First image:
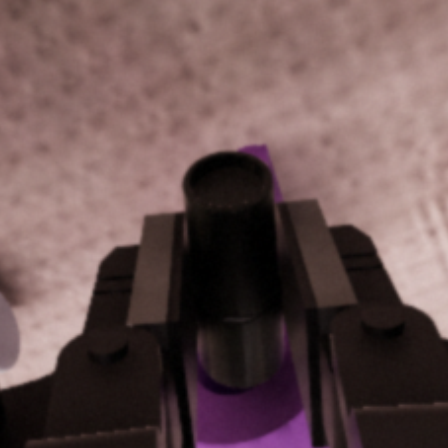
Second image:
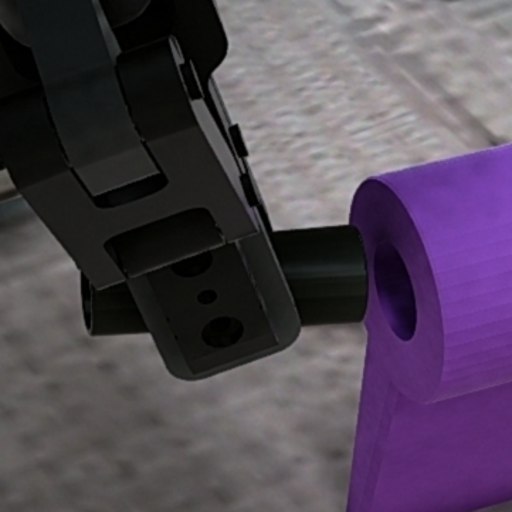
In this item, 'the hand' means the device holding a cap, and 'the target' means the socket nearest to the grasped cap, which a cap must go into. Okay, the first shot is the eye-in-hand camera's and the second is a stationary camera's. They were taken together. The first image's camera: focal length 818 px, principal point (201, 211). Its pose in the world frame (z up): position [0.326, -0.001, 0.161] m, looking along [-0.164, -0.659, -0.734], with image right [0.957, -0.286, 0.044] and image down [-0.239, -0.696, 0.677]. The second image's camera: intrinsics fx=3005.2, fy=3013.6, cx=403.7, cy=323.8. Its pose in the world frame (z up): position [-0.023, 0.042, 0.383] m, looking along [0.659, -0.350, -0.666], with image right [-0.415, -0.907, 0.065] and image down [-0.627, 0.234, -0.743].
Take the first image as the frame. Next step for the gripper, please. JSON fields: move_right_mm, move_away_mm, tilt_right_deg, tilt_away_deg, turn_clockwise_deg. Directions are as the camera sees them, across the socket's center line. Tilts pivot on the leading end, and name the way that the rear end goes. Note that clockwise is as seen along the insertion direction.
{"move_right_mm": -1.7, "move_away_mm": 3.8, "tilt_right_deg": -11, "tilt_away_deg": 5, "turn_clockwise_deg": 0}
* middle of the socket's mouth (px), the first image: (234, 358)
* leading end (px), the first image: (241, 352)
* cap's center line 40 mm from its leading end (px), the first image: (228, 197)
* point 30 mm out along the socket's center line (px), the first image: (188, 256)
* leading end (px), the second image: (357, 273)
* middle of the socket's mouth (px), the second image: (394, 291)
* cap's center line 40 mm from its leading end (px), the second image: (109, 292)
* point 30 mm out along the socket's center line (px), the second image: (221, 335)
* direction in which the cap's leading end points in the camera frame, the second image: [0.97, -0.08, 0.23]
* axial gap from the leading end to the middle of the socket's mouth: 5.6 mm
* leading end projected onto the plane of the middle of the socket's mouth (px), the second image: (389, 265)
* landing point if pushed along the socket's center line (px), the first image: (249, 369)
